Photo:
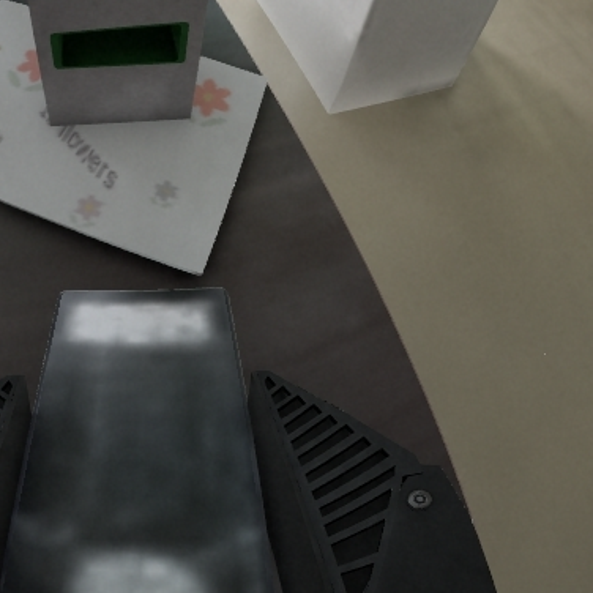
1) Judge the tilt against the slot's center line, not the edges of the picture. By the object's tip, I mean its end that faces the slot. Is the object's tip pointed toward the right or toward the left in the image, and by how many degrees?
Toward the right, 4°
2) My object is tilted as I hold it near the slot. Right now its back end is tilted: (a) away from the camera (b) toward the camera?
b
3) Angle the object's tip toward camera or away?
toward
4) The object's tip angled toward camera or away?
away
